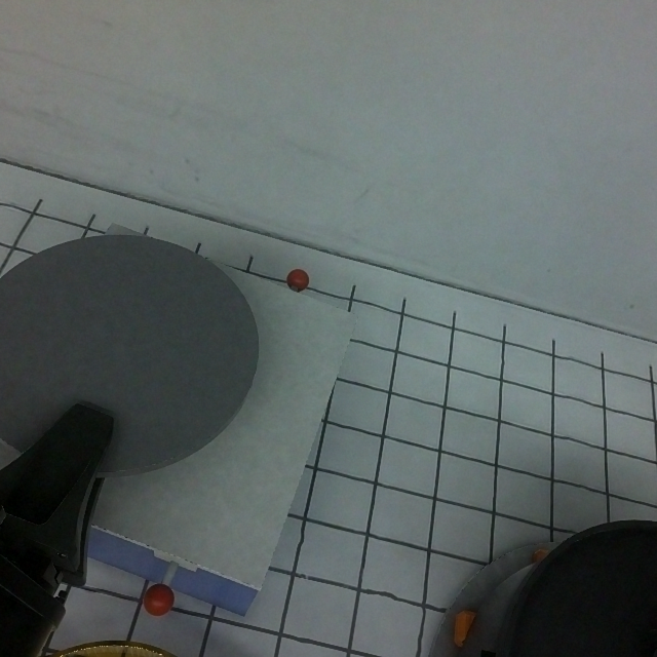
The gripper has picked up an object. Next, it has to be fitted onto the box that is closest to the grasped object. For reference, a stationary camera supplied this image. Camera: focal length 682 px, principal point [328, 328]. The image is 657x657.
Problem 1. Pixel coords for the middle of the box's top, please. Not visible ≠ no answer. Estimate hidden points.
[177, 382]

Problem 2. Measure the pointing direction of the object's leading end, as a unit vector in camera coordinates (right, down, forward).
[-0.18, 0.57, 0.80]

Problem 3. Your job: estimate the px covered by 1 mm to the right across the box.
1.7

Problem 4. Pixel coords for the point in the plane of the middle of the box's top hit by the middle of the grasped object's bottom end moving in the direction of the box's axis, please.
[123, 378]

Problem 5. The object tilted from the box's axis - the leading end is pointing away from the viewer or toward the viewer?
toward

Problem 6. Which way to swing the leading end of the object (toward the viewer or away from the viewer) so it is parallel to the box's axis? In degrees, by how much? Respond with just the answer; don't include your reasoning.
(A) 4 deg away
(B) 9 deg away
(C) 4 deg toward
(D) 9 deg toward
A

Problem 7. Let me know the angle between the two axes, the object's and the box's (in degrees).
4
